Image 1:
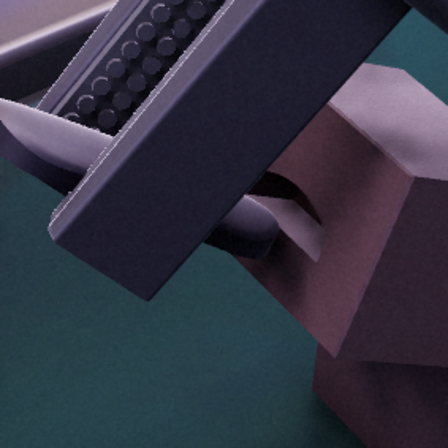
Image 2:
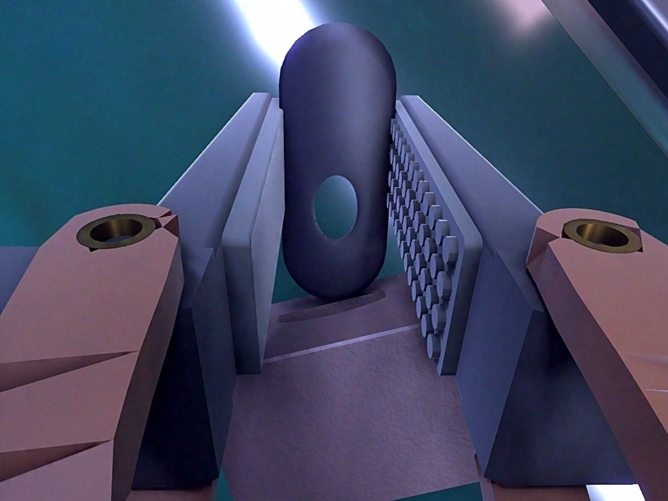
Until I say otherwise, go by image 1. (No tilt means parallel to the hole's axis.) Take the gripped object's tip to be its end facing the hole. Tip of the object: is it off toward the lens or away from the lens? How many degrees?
Toward the lens, 10°

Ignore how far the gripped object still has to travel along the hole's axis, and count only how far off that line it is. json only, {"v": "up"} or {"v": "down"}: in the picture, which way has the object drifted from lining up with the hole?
{"v": "down"}

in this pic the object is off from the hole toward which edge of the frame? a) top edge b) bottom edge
b

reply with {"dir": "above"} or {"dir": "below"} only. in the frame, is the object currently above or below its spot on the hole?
{"dir": "below"}

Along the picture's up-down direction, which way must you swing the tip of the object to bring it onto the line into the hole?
Upward

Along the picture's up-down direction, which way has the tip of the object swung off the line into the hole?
Downward

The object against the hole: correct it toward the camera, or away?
toward the camera

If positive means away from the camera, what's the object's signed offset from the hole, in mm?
+2.9 mm
